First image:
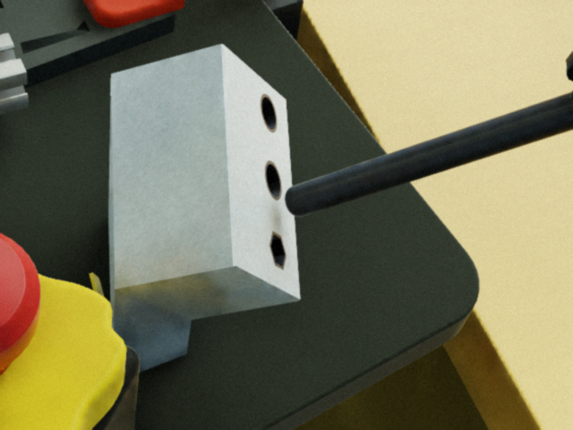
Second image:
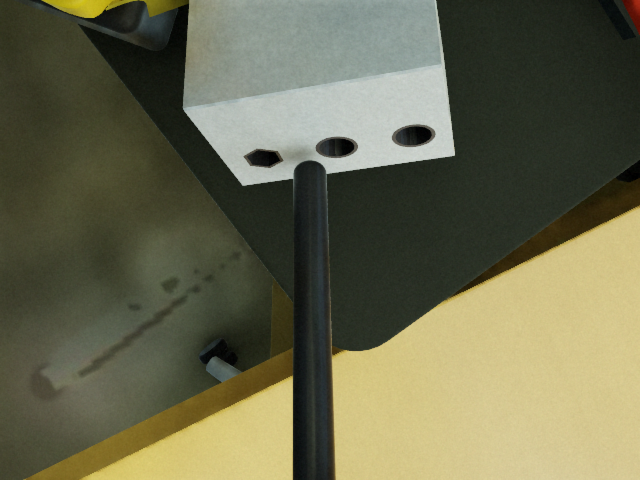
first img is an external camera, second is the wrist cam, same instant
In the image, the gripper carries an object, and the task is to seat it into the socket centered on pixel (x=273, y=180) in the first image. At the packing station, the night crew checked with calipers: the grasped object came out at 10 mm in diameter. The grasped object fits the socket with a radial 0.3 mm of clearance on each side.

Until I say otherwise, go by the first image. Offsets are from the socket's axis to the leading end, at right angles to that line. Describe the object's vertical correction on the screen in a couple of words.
Move it up
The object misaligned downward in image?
Yes
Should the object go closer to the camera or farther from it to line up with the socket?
Farther
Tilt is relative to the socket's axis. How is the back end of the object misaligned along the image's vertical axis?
Tilted up
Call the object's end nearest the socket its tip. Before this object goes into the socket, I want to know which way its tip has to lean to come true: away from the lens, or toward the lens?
Toward the lens
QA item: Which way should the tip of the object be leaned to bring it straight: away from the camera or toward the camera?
The tip should be leaned 8° toward the camera.
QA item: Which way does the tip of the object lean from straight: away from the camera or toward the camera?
The tip leans 8° away from the camera.
